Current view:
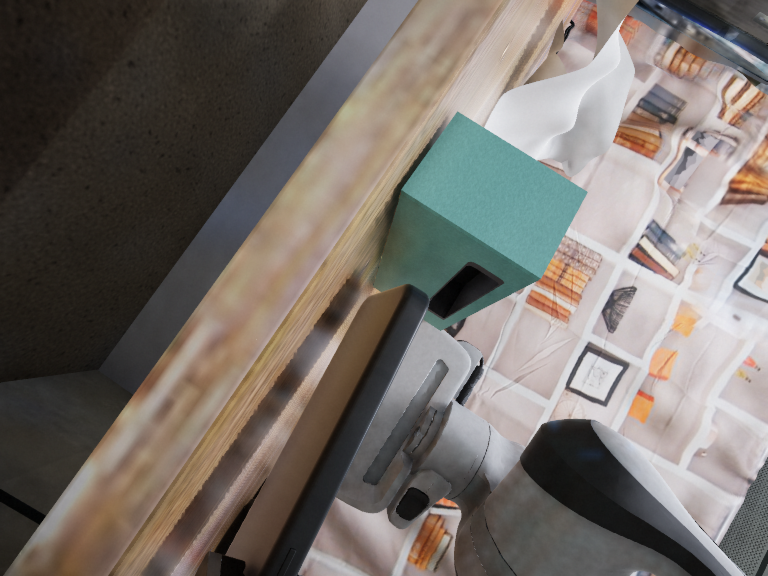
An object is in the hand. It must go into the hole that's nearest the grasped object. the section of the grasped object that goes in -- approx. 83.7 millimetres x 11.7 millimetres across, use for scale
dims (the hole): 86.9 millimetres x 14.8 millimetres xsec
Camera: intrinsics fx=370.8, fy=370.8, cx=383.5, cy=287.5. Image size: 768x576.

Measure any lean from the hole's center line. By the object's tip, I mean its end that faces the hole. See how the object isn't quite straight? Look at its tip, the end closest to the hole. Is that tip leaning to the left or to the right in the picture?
Left

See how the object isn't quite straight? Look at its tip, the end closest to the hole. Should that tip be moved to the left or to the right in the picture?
Right

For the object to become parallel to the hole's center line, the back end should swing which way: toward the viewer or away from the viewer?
toward

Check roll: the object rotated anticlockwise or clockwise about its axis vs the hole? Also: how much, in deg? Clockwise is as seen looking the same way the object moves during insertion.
clockwise, 13.2°
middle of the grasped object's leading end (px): (394, 294)
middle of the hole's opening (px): (453, 297)
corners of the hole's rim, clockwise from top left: (424, 305), (468, 263), (500, 283), (444, 318)
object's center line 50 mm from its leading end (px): (347, 383)
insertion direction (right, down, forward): [0.54, -0.80, 0.26]
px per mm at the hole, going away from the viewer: 0.7
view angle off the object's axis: 76.9°
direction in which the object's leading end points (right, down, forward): [0.46, -0.86, 0.23]
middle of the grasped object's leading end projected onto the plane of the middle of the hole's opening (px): (409, 271)
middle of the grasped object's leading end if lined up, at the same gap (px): (438, 321)
